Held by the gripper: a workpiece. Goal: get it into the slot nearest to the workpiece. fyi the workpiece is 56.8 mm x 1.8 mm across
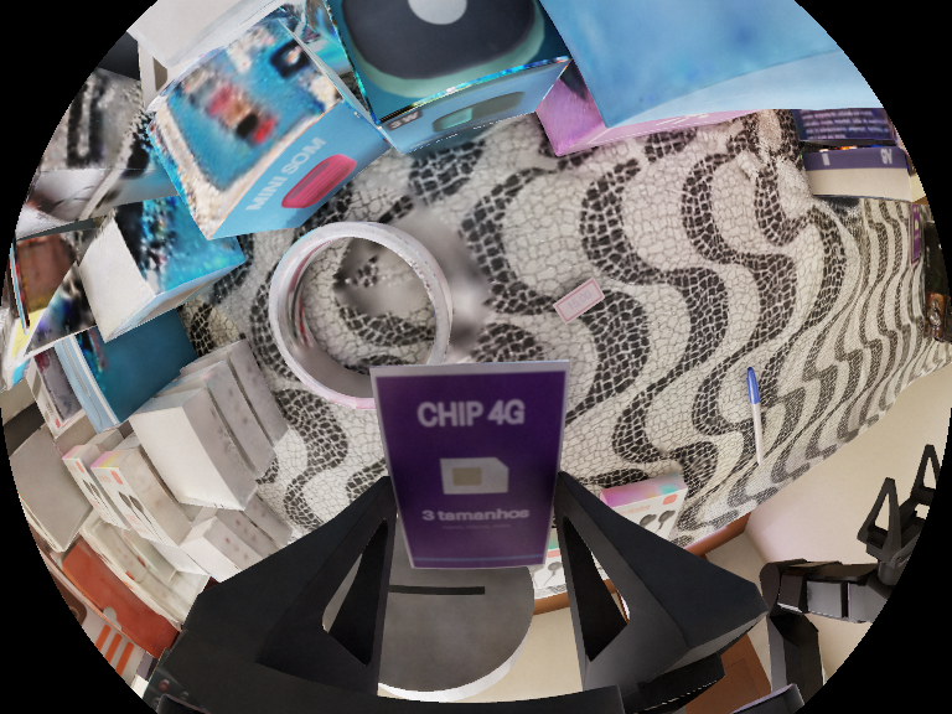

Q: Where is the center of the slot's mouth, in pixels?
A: (423, 590)
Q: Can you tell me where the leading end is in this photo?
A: (478, 567)
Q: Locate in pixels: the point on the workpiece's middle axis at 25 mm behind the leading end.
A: (476, 530)
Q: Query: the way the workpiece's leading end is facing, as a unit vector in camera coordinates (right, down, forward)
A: [0.03, 0.95, 0.31]
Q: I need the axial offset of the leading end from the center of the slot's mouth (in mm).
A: 26.6
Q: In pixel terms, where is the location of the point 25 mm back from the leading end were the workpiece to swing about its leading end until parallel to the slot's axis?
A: (476, 534)
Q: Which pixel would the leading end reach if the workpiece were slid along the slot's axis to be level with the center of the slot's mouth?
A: (479, 593)
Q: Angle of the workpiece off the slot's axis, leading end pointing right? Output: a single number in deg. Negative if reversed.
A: -1
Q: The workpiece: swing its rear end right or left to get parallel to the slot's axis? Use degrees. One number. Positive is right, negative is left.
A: -1
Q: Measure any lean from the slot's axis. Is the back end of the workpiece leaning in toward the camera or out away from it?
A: away
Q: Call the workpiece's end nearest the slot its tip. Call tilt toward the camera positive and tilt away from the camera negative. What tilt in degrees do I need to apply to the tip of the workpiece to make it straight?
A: -4°
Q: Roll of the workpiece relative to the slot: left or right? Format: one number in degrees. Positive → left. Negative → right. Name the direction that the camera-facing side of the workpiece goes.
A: 0
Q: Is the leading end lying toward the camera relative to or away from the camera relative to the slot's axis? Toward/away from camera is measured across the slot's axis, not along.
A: toward
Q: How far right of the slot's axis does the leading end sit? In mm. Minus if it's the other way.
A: +26.3
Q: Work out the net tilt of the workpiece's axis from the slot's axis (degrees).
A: 4
